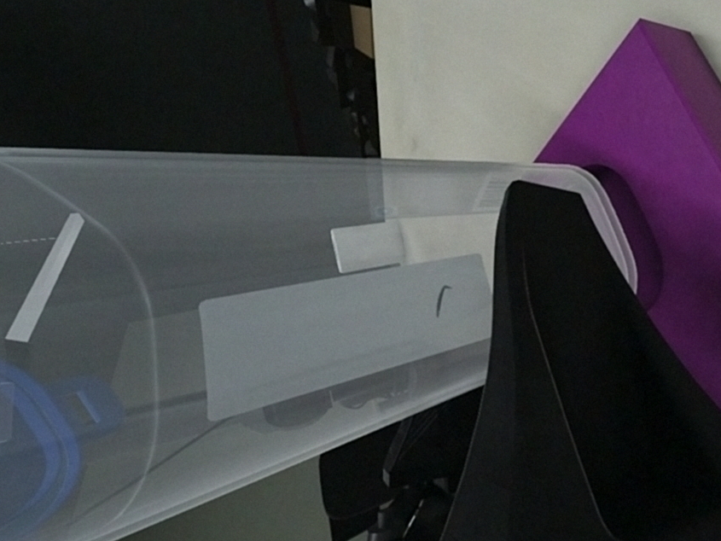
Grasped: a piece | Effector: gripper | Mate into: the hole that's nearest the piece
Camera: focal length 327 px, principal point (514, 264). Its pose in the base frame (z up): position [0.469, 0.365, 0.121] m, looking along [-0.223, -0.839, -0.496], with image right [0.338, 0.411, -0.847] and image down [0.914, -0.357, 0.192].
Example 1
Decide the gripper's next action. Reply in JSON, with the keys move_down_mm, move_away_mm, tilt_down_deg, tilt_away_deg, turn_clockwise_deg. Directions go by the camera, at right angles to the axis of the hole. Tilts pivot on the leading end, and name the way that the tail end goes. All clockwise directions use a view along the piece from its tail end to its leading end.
{"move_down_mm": -0.5, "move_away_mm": 4.2, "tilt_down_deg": 2, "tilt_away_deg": -1, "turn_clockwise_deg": 0}
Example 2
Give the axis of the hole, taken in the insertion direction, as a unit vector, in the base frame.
[0.00, 0.00, -1.00]
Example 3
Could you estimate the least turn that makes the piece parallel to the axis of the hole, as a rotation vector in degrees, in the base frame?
[0, 2, 0]
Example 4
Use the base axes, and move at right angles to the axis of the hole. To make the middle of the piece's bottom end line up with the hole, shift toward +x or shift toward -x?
-x
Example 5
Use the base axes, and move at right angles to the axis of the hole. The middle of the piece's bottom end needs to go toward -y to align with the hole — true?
Yes
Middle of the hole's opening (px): (588, 251)
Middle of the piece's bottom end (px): (570, 256)
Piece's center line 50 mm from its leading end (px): (445, 281)
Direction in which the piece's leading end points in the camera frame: [0.86, -0.16, 0.49]
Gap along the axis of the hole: 13 mm
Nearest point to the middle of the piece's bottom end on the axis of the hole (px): (564, 257)
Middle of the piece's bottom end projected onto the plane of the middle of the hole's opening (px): (595, 250)
